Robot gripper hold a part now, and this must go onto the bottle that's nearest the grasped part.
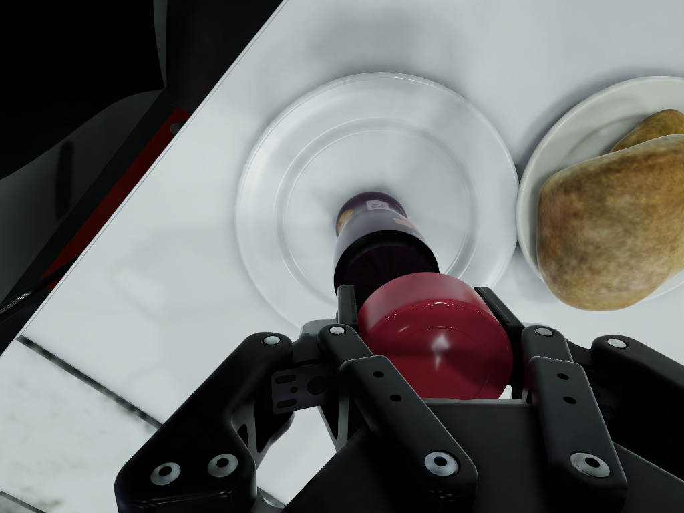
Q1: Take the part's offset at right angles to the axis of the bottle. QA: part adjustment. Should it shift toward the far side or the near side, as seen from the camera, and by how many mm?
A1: Near side, 4.2 mm
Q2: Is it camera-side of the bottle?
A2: No.
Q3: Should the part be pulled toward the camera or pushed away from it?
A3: pulled
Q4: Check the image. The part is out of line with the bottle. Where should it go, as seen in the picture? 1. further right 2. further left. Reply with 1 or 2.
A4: 2
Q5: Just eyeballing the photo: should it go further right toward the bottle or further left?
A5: It should go further left.
